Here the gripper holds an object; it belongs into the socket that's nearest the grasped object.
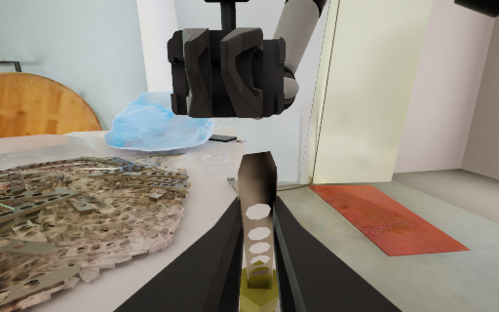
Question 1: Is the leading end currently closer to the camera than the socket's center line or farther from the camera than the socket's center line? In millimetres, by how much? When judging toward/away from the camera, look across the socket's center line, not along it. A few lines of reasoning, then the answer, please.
Leading end at [259, 276], socket at [259, 281]
Gap along the axis ≈ 3.5 mm
Pushed straight in, it lands at [259, 278]
Its miss has a component of 2.6 px farther from the camera
Scale that way ≈ 1.45 px/mm
Offset = 2.6 / 1.45 = 1.8 mm
=> farther, 1.8 mm
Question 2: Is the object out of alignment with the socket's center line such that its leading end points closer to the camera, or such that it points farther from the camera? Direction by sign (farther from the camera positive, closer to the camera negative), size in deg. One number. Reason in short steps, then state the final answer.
Leading end at [259, 276]
50 mm back along its center line: [257, 238]
If it were straight, that would be at [264, 240]
The difference has a component of 0.3 px farther from the camera
At about 1.58 px/mm, that's 0.3 / 1.58 = 0.2 mm
Its rear end leans asin(0.2 / 50) = 0° that way
=> 0
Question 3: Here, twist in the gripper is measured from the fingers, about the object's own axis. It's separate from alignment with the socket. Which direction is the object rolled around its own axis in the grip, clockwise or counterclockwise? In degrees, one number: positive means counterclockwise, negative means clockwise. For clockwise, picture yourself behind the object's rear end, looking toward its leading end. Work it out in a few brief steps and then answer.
Across its leading end, its midline runs from [247, 279] to [271, 274]
Square in the fingers, that would run from [247, 276] to [271, 276]
So it's rolled about 10° counterclockwise
=> +10
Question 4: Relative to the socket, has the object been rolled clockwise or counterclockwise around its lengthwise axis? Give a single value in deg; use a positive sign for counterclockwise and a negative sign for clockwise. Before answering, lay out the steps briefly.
Across its leading end, its midline runs from [247, 279] to [271, 274]
Matched to the socket, that would run from [247, 276] to [271, 277]
So it's rolled about 11° counterclockwise
=> +11
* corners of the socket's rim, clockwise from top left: [247, 274], [271, 275], [272, 289], [246, 288]
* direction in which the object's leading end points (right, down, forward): [0.05, 0.78, 0.63]
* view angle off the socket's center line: 22 degrees
